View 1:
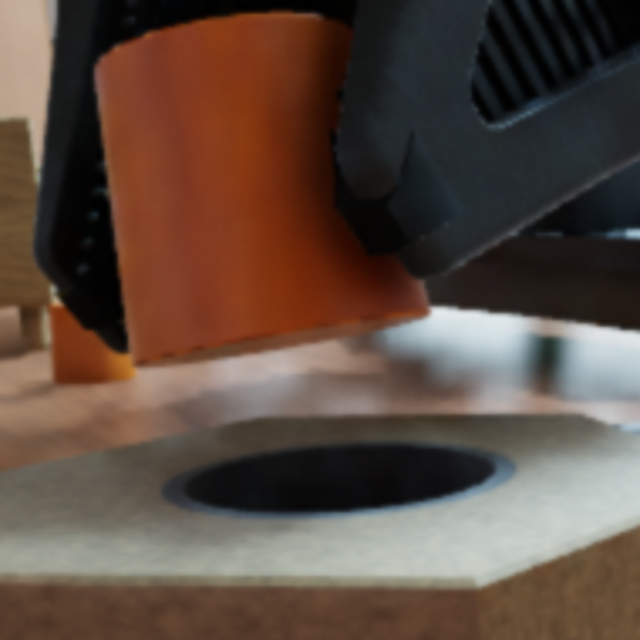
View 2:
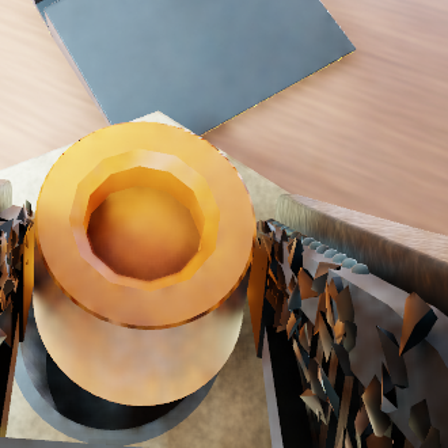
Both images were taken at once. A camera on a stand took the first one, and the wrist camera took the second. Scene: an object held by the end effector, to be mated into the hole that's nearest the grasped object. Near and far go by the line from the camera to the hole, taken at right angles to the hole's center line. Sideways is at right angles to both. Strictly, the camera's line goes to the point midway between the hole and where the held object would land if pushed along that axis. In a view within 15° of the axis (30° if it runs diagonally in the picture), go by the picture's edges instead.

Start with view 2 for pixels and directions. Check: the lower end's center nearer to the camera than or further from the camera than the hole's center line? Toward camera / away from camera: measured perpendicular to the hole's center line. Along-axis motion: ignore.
nearer
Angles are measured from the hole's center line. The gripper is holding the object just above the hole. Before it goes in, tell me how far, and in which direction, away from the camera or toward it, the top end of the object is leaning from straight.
8 degrees, toward the camera
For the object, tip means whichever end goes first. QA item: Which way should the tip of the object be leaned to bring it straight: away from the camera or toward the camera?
The tip should be leaned 8° toward the camera.
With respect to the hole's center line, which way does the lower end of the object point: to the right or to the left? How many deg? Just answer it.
left, 8 degrees
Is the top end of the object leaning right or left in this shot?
Right.
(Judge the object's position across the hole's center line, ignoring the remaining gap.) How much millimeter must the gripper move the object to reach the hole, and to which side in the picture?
5.1 mm to the left
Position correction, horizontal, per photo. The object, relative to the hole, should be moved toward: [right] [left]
Left
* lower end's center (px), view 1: [284, 342]
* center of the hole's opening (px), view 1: [341, 475]
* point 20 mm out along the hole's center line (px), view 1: [325, 272]
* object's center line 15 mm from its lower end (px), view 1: [253, 189]
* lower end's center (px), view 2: [137, 293]
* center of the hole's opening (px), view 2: [114, 323]
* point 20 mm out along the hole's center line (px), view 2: [87, 275]
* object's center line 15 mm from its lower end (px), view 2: [140, 256]
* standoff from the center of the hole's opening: 13.2 mm
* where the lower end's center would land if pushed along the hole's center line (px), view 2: [150, 324]
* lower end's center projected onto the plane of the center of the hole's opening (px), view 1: [295, 471]
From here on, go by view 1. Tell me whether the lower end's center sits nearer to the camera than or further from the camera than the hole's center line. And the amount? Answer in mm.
further, 3.7 mm
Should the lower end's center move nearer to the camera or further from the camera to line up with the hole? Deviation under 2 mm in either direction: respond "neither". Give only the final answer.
nearer
